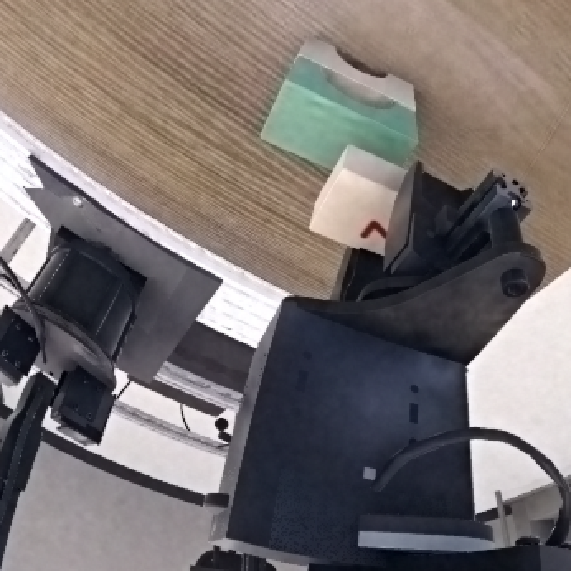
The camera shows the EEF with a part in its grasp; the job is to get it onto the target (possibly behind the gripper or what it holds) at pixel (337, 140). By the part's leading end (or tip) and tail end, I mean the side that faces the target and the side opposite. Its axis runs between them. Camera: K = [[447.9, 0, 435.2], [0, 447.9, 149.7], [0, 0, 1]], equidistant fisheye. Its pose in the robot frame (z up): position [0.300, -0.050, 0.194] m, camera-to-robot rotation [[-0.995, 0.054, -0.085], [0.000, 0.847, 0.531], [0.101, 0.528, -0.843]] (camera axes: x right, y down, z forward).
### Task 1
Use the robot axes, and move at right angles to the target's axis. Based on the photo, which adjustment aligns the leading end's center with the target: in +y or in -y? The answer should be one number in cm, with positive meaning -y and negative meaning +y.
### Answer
+0.81
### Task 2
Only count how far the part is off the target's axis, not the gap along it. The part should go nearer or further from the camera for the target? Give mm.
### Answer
Nearer, 5.0 mm.
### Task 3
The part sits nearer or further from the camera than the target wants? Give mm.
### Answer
Further, 5.0 mm.
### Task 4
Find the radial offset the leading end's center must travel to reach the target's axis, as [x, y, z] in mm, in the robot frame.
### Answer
[27.2, -8.1, 0.0]
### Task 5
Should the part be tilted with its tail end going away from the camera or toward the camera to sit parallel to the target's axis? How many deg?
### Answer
1° toward
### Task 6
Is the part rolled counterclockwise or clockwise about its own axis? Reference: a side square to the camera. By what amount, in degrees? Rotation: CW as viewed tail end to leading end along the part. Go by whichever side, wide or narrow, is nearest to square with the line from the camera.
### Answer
29° clockwise
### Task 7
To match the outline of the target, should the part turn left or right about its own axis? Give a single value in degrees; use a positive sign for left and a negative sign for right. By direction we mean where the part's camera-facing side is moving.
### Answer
0
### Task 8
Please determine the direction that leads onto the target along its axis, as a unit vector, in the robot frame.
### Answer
[0.00, 0.00, -1.00]
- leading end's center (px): (407, 207)
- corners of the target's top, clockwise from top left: (284, 78), (419, 142), (384, 194), (257, 139)
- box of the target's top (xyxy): [257, 78, 419, 194]
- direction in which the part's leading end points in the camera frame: [-0.05, -0.54, 0.84]
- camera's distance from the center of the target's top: 18.7 cm
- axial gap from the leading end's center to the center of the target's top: 3.57 cm
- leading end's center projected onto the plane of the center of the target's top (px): (403, 153)
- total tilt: 3°
